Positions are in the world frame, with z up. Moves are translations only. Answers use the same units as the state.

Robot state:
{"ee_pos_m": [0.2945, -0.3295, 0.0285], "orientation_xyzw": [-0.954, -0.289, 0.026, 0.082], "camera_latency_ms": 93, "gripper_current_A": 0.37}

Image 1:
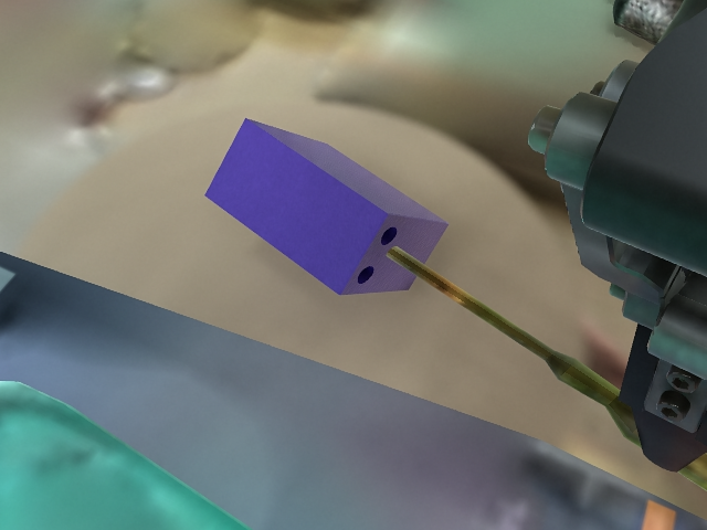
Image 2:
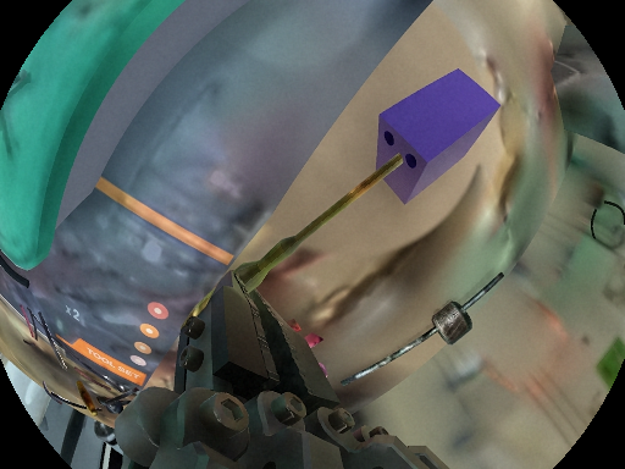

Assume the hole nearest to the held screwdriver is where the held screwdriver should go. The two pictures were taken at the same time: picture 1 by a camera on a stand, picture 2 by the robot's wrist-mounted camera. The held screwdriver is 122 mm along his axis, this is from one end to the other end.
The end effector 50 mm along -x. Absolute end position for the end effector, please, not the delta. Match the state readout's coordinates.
[0.2445, -0.3295, 0.0285]

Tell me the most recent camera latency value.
93 ms
